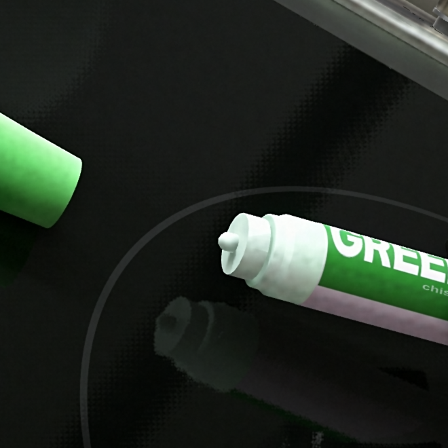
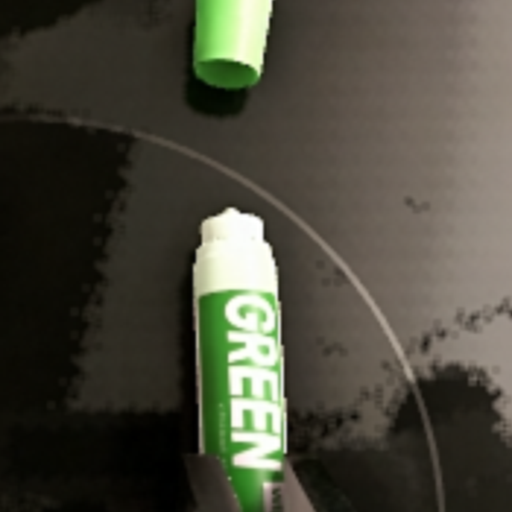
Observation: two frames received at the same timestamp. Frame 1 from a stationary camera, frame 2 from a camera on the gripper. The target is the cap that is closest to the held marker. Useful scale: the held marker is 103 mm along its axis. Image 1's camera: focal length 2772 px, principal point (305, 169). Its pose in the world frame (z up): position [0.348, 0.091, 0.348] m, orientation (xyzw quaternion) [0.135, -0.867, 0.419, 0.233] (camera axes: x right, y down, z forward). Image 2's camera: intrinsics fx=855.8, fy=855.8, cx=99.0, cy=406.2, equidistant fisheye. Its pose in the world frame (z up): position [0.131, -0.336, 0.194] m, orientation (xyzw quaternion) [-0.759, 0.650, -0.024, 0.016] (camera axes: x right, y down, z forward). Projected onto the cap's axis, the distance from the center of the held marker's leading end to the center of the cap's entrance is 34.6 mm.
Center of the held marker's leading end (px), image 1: (219, 239)

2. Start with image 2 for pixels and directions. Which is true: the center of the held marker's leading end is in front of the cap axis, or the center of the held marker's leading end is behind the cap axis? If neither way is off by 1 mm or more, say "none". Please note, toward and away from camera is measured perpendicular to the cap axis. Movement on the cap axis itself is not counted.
In front

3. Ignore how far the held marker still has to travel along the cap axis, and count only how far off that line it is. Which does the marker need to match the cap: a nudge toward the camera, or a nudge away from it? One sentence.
It needs a nudge away from the camera.
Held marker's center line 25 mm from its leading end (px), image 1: (324, 268)
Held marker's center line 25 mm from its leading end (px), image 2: (237, 318)
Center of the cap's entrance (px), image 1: (63, 193)
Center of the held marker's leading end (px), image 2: (230, 208)

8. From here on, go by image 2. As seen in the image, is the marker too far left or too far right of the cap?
Too far right

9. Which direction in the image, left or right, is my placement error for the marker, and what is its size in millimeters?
Right, 4.4 mm
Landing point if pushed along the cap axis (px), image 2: (245, 70)
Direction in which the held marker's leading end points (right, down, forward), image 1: [-0.89, -0.26, -0.37]
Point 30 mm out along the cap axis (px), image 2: (212, 191)
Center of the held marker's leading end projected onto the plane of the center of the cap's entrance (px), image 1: (74, 169)
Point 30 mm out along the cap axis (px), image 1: (189, 254)

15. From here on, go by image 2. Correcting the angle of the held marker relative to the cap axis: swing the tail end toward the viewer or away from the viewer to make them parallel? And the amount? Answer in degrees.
Away, 4°

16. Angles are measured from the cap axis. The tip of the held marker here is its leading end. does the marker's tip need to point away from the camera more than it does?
no
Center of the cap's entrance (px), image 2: (226, 74)

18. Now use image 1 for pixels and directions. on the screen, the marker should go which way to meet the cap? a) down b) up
a

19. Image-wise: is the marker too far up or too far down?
Too far up
